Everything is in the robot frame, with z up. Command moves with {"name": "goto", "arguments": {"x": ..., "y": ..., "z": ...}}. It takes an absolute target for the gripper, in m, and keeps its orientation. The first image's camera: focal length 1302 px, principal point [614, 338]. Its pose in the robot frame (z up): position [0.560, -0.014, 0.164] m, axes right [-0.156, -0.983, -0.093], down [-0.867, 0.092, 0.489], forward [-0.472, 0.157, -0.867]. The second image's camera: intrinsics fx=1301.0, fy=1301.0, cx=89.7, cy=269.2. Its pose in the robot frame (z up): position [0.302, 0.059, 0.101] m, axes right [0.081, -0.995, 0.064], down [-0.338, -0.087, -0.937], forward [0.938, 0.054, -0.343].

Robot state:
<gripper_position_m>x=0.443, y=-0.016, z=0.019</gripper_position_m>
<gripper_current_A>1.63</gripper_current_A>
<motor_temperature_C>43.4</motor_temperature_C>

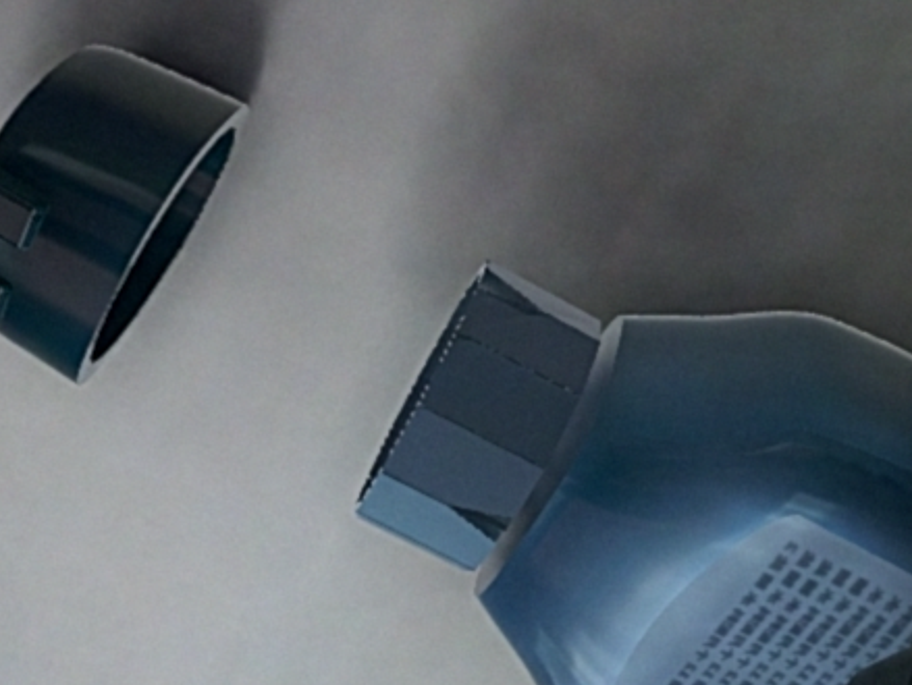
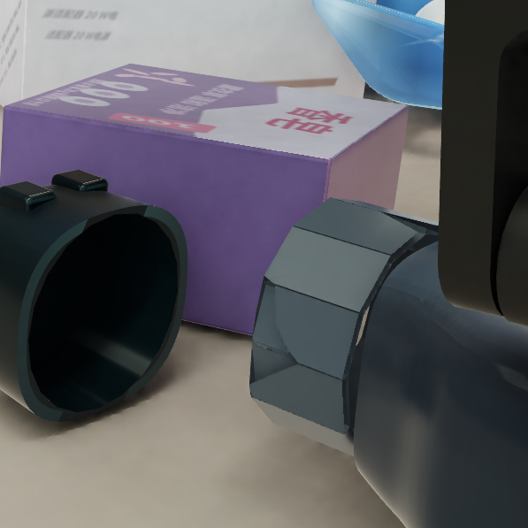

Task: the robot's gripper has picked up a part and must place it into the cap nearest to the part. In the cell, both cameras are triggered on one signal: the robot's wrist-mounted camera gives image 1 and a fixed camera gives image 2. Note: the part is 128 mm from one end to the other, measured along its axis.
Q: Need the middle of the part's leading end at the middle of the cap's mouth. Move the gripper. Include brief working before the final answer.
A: Now at x=0.443, y=-0.016, z=0.019
Move by x=0.018, y=0.032, z=-0.011
x: 0.443 + 0.018 = 0.461
y: -0.016 + 0.032 = 0.016
z: 0.019 - 0.011 = 0.008
=> {"name": "goto", "arguments": {"x": 0.461, "y": 0.016, "z": 0.008}}
